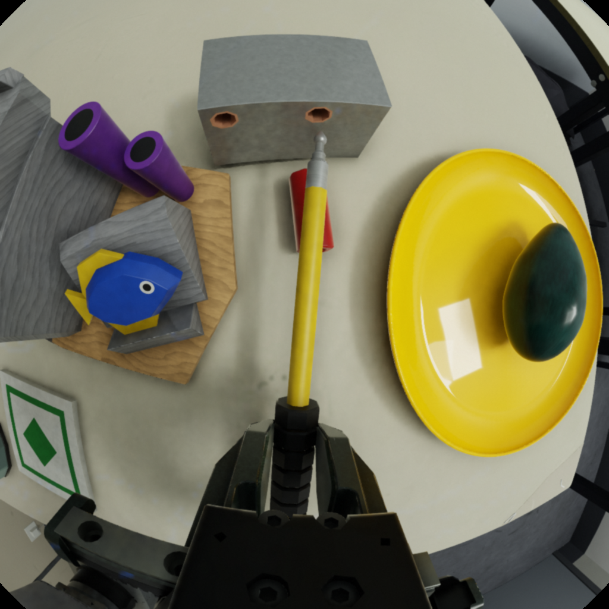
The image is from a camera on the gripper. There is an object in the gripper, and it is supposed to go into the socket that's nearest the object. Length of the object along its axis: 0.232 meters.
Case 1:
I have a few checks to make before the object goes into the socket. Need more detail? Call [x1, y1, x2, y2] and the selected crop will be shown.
[260, 70, 370, 180]
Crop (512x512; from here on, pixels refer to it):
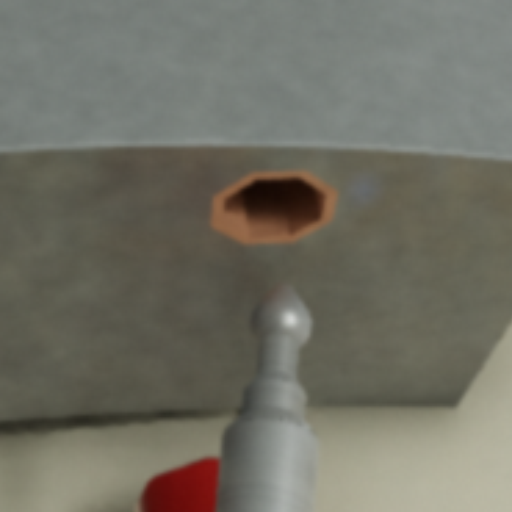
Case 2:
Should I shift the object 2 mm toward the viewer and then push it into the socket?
No. Tilt the object's tail end 12° to the right, pivoting on its leading end. Then make that move, and push it straight in.
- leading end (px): [283, 287]
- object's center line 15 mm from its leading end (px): [272, 415]
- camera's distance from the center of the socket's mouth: 13.9 cm
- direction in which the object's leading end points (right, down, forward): [0.09, -1.00, -0.02]
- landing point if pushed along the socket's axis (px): [271, 223]
